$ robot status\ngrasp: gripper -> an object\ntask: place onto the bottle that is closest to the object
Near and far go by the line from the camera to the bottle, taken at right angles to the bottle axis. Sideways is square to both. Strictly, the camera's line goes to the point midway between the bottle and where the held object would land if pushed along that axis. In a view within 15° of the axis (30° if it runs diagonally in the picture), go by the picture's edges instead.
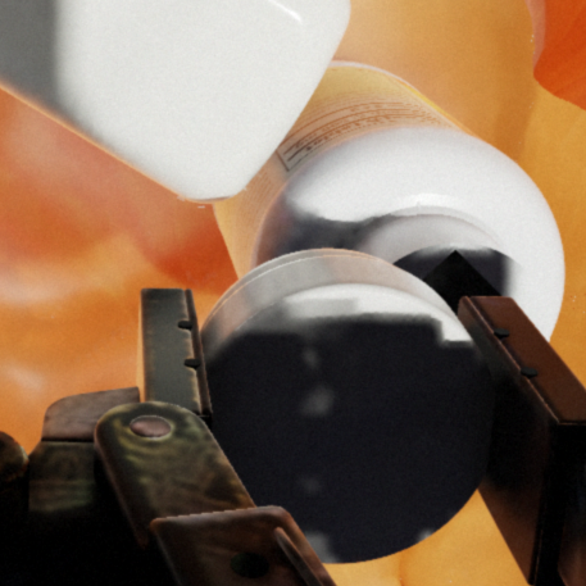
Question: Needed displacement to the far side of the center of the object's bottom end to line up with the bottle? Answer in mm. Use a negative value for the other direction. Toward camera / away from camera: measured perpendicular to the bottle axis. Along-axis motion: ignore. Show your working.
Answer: Leading end at [321, 370], bottle at [449, 339]
Gap along the axis ≈ 19.1 mm
Pushed straight on, it lands at [297, 317]
Its miss has a component of 94.1 px to the near side
Scale that way ≈ 5.89 px/mm
Offset = 94.1 / 5.89 = 16.0 mm
So: +16.0
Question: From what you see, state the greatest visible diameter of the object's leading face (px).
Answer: 261
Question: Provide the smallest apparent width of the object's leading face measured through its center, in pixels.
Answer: 234
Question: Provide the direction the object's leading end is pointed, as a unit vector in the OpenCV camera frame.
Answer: [-0.01, -0.26, 0.97]
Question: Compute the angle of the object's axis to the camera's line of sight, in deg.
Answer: 28
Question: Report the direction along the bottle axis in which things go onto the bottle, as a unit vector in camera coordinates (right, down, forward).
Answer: [-0.03, -0.24, 0.97]
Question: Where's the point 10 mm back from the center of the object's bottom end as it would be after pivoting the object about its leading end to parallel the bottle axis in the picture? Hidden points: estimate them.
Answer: [336, 403]
